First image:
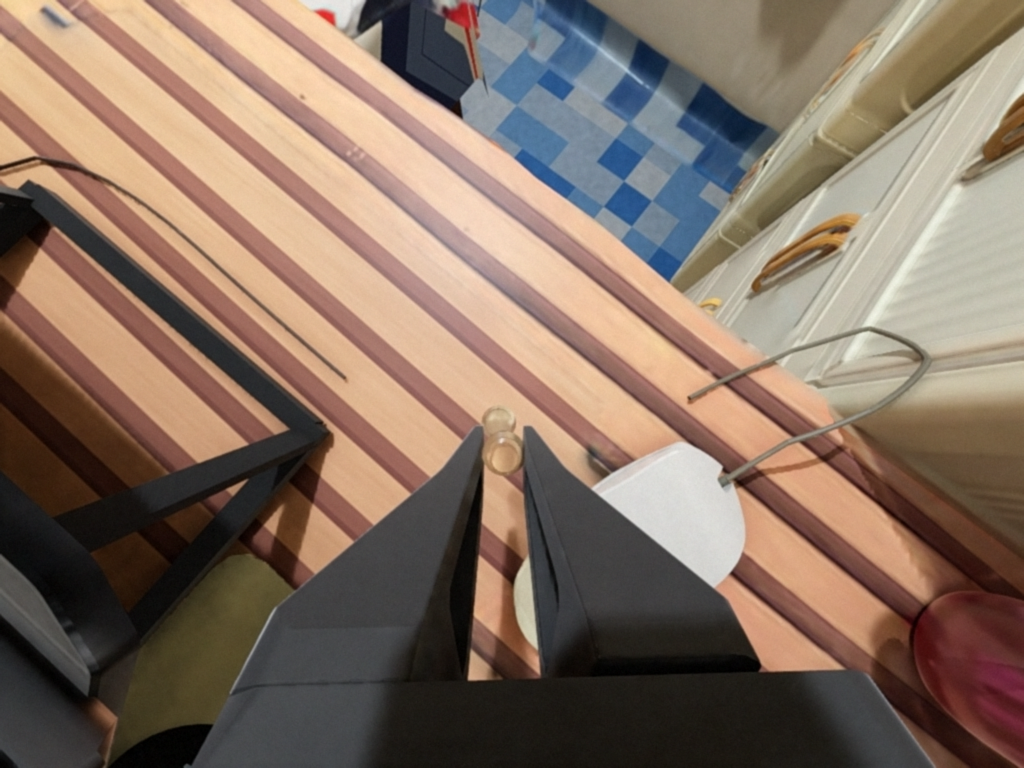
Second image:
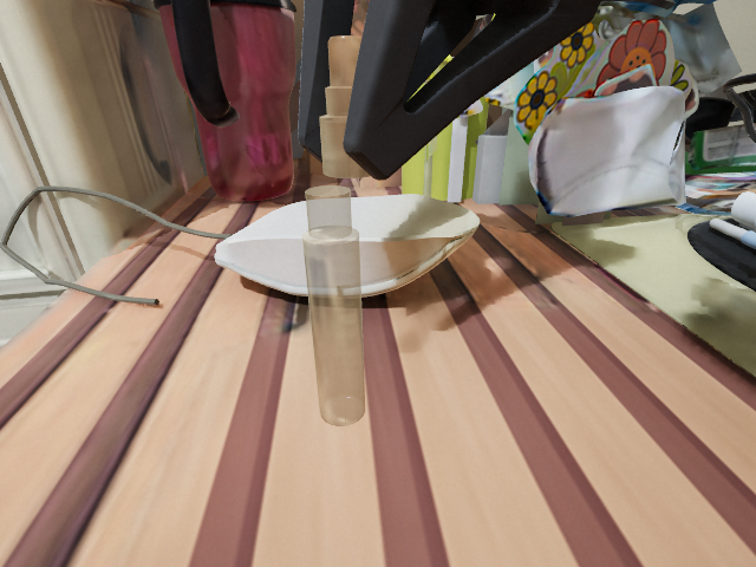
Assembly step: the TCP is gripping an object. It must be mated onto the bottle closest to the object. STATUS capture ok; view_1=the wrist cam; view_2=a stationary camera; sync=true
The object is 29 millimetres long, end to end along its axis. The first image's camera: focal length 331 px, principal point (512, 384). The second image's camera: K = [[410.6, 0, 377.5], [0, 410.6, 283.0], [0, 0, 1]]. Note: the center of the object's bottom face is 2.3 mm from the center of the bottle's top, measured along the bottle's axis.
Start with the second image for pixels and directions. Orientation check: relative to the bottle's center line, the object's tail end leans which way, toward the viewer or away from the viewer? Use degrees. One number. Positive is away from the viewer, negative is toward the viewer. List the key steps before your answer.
If it were straight, the object would be seen about 78° from end-on
It's seen about 79° from end-on
Its tail end leans 79 - 78 = 1° away from the viewer, so its leading end points toward the viewer
Answer: +1

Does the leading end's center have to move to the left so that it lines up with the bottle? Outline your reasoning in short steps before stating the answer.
Leading end at (351, 172), bottle at (327, 190)
Gap along the axis ≈ 2.3 mm
Pushed straight on, it lands at (351, 181)
Its miss has a component of 24.3 px to the right
Scale that way ≈ 4.14 px/mm
Offset = 24.3 / 4.14 = 5.9 mm
Answer: yes

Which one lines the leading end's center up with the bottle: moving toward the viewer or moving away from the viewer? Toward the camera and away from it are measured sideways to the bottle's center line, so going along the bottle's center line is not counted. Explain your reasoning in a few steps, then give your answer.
Leading end at (351, 172), bottle at (327, 190)
Gap along the axis ≈ 2.3 mm
Pushed straight on, it lands at (351, 181)
Its miss has a component of 8.0 px away from the viewer
Scale that way ≈ 1.01 px/mm
Offset = 8.0 / 1.01 = 7.9 mm
Answer: toward
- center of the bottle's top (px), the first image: (498, 422)
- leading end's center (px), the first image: (503, 449)
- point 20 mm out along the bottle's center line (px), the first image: (496, 422)
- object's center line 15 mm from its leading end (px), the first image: (504, 454)
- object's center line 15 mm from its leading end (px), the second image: (348, 107)
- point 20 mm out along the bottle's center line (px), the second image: (321, 96)
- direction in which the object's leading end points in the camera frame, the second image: [0.01, 0.90, 0.44]
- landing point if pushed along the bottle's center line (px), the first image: (504, 449)

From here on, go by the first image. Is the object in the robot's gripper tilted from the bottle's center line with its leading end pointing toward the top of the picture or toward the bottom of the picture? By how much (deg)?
1° up
